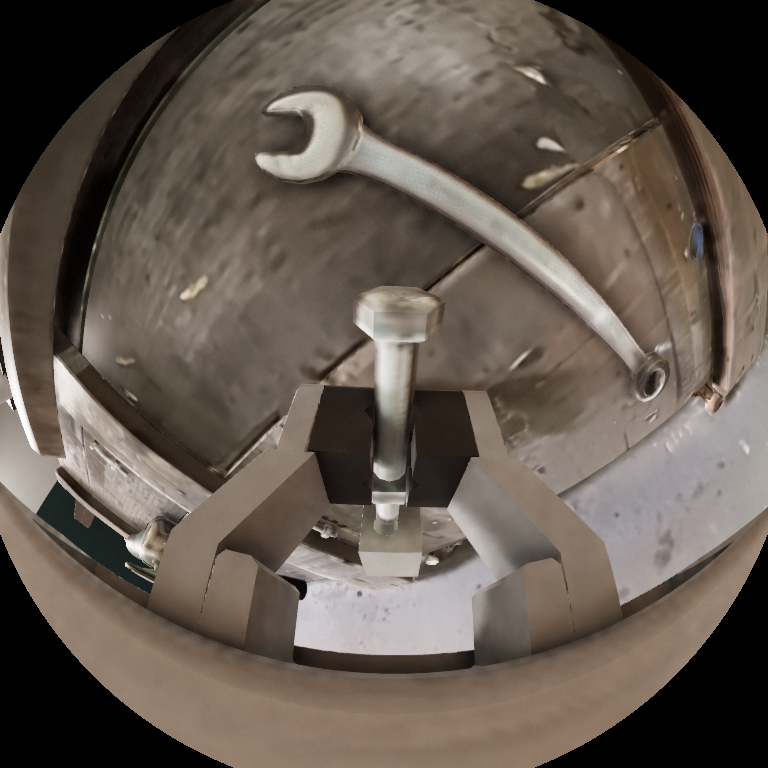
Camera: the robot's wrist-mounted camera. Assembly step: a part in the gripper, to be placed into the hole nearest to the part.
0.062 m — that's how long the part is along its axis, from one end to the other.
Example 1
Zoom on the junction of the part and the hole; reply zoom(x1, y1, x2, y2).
zoom(310, 440, 430, 560)
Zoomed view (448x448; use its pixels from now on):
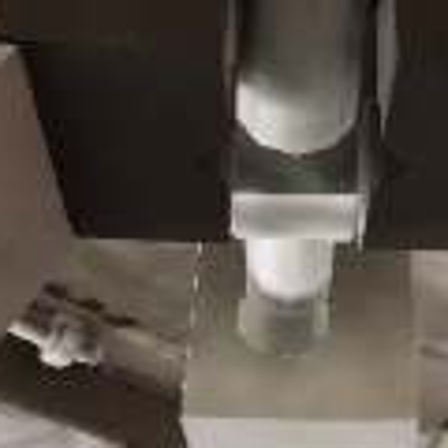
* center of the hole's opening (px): [283, 317]
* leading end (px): [287, 287]
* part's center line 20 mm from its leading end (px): [295, 132]
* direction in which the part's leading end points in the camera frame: [-0.02, 0.83, 0.56]
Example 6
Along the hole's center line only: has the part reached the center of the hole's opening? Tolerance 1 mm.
no
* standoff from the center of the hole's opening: 4 mm
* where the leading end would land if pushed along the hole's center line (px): [289, 308]
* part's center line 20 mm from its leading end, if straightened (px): [275, 134]
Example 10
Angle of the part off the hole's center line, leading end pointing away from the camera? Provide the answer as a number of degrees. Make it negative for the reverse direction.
0
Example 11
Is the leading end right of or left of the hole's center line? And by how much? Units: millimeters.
1 mm right
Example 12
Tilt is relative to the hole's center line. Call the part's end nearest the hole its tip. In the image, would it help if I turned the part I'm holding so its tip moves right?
Yes
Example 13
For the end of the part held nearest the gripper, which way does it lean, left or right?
right
